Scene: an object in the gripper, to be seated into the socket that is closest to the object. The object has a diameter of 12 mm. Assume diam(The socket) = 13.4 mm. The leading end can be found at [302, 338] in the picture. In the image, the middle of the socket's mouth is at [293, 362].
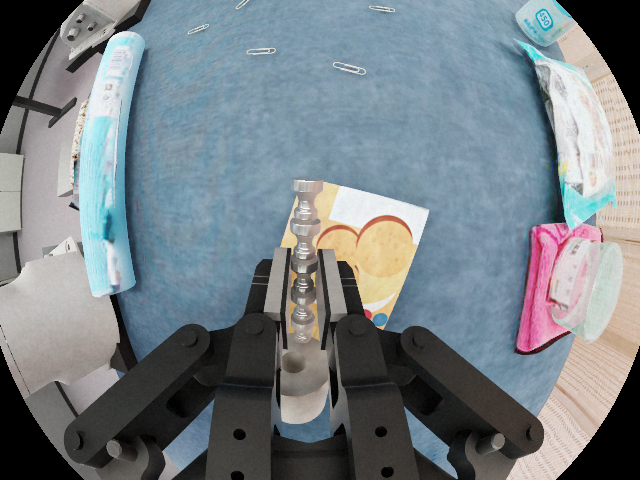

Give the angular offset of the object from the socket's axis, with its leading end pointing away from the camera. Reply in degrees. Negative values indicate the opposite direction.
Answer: -5.1
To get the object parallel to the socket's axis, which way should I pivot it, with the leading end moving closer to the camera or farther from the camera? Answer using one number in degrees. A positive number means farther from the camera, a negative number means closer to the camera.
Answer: 5.1
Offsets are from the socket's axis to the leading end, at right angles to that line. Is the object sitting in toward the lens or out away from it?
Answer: out
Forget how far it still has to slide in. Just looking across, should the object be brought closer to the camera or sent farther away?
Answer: closer
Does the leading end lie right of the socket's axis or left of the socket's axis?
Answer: Right
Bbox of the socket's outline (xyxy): [280, 351, 306, 373]
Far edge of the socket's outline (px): [293, 351]
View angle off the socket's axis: 31.4°
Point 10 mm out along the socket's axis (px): [292, 351]
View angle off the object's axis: 42.3°
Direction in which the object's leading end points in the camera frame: [-0.06, 0.92, 0.39]
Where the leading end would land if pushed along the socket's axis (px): [302, 343]
